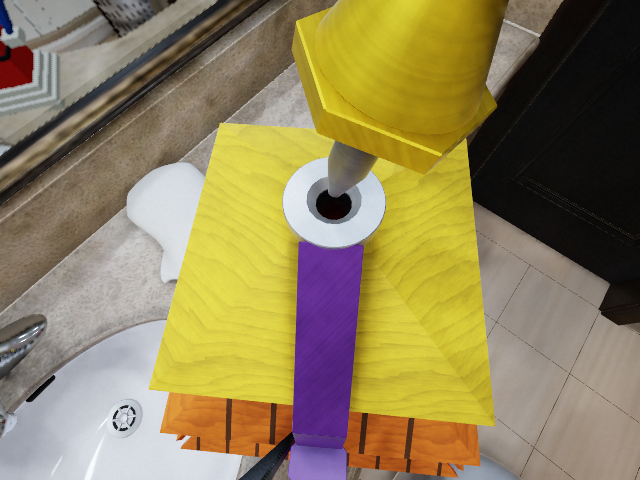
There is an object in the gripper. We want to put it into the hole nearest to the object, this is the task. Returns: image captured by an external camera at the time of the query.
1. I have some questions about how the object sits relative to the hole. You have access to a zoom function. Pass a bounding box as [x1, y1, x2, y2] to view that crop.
[260, 70, 440, 250]
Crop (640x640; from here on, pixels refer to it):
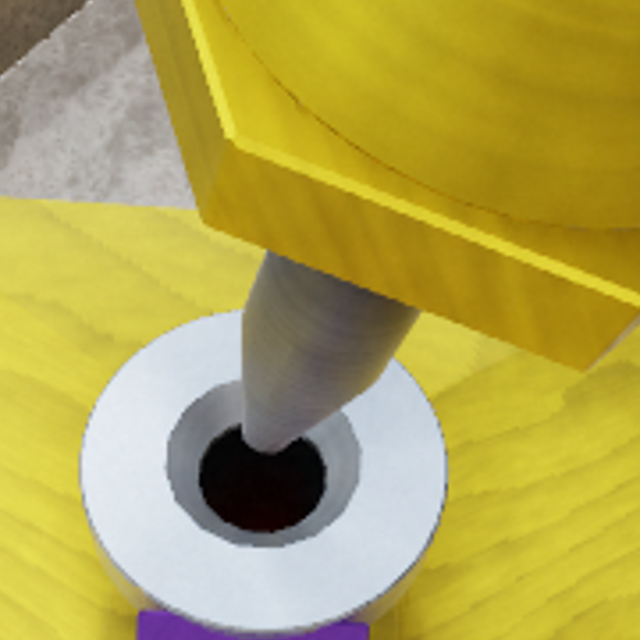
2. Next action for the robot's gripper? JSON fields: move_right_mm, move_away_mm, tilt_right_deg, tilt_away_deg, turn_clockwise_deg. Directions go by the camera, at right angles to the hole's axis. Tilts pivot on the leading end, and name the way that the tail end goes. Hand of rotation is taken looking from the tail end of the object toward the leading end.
{"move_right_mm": 0.0, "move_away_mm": 1.9, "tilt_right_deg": -14, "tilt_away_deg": -2, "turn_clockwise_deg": 0}
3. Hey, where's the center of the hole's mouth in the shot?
(263, 459)
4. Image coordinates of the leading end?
(265, 431)
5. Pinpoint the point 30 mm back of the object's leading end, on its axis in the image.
(427, 119)
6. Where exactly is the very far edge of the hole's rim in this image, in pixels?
(267, 382)
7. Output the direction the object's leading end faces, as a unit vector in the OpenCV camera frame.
[-0.23, 0.38, 0.89]
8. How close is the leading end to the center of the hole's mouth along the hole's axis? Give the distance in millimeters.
7.5 mm
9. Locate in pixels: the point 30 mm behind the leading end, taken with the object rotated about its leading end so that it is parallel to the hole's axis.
(282, 115)
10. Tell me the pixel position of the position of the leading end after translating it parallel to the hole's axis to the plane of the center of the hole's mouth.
(262, 480)
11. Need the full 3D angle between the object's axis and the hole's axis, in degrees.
14°
